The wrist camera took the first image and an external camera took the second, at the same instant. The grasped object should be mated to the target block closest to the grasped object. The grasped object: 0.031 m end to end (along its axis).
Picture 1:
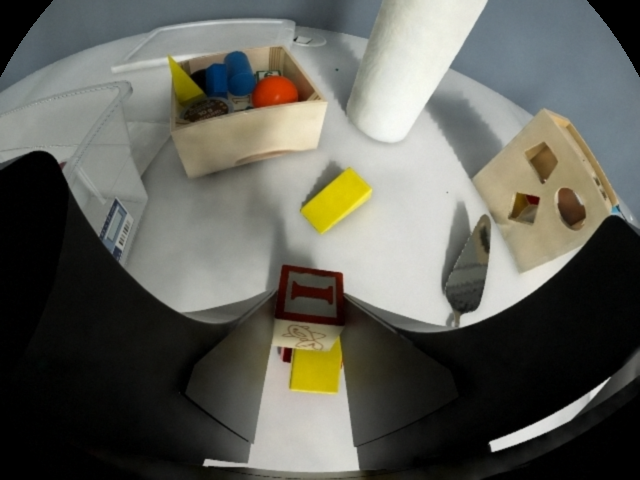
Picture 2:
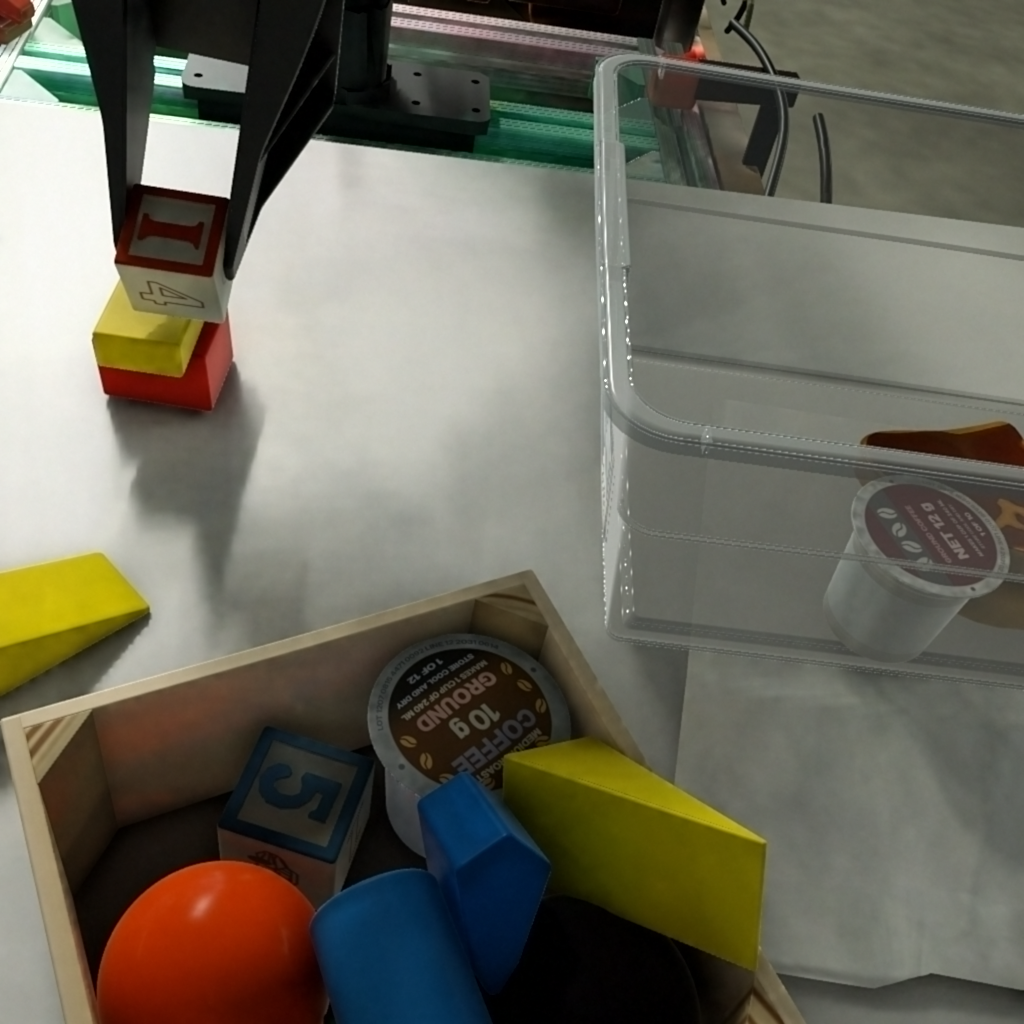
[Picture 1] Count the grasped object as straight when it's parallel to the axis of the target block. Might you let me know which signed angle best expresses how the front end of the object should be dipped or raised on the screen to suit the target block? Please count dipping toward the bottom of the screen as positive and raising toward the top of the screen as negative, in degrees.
-23°

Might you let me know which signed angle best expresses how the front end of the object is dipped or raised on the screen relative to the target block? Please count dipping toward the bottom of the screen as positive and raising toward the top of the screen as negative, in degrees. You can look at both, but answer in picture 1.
+23°

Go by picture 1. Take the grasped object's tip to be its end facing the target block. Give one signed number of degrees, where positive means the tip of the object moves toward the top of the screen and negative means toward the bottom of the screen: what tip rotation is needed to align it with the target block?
23

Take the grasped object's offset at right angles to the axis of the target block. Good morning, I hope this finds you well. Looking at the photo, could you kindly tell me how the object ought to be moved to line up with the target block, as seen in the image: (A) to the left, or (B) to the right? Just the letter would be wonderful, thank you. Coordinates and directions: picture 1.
B

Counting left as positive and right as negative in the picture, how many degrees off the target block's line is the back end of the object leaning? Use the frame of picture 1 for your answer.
-2°

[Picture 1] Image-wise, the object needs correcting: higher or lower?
Lower

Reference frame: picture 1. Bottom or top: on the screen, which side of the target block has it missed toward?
top

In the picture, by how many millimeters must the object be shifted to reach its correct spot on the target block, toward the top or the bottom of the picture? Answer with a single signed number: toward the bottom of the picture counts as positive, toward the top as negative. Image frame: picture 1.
+10.8 mm
